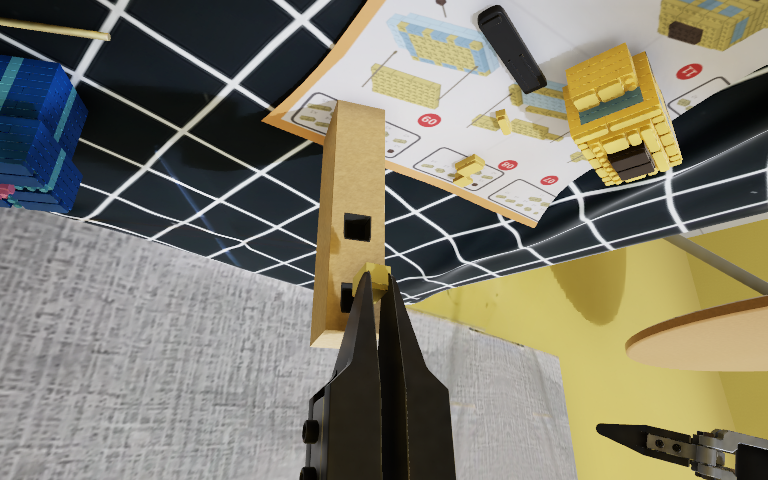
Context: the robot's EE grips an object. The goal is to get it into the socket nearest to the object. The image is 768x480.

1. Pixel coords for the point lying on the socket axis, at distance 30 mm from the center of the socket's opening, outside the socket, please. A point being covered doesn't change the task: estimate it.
(383, 267)
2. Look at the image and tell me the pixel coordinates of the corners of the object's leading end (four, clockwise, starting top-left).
(352, 277), (375, 282), (375, 305), (352, 301)
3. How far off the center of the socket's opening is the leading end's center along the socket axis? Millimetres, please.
8 mm
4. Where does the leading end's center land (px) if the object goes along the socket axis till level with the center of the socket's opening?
(357, 298)
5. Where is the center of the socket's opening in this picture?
(355, 298)
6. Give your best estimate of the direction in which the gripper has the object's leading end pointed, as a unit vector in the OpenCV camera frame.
[-0.40, 0.47, 0.79]
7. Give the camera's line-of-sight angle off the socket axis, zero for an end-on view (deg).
22 deg
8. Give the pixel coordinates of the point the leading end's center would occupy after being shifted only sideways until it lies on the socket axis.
(362, 290)
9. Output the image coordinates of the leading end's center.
(364, 291)
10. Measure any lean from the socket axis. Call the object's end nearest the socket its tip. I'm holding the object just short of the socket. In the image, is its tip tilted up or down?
Down
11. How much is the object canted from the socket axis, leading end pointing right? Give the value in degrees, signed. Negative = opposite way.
-6
